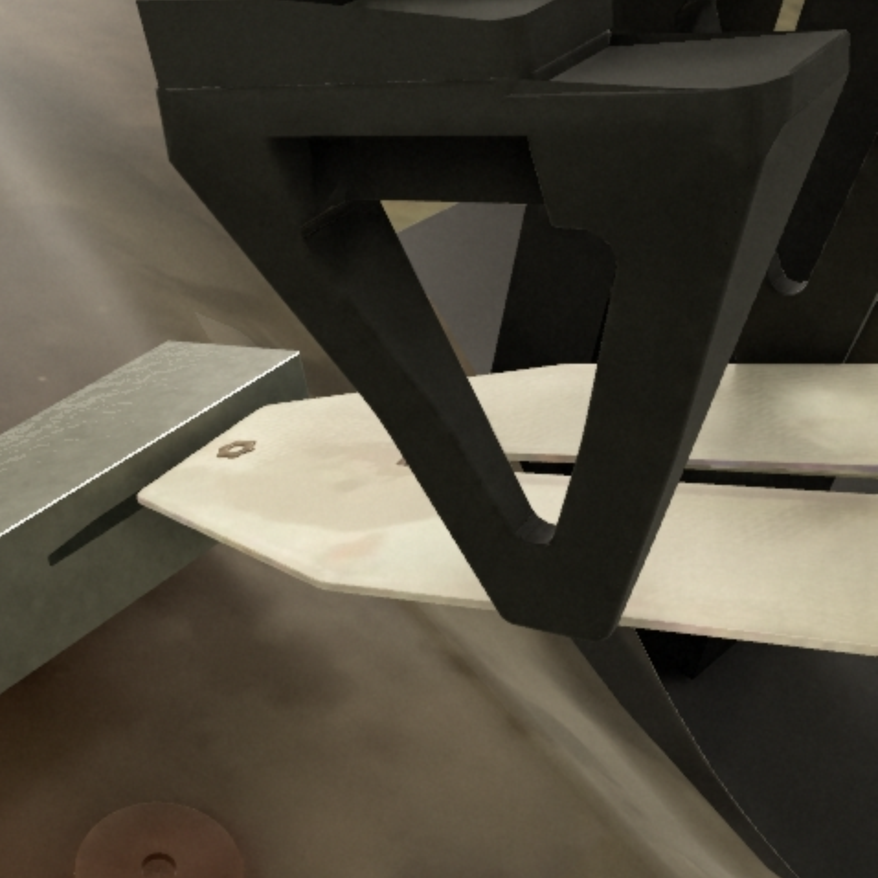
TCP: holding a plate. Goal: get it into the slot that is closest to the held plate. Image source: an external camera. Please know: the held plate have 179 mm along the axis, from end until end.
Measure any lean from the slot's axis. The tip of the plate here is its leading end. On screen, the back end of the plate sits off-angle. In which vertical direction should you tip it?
Down
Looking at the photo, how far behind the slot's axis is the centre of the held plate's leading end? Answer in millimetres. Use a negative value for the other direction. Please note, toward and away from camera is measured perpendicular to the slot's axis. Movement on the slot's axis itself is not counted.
1
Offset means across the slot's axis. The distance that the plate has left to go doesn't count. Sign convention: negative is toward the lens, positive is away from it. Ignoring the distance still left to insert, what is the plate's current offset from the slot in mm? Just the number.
1
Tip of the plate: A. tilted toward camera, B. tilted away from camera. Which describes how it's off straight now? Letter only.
A
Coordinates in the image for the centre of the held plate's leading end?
(196, 453)
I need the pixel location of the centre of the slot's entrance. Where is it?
(167, 481)
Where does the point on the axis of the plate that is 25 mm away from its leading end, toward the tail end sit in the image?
(303, 455)
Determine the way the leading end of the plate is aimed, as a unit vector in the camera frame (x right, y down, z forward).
[-0.74, -0.06, 0.67]
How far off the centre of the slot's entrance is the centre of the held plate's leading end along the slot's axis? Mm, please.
5 mm
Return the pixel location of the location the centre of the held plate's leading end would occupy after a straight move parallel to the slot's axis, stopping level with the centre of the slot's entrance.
(178, 450)
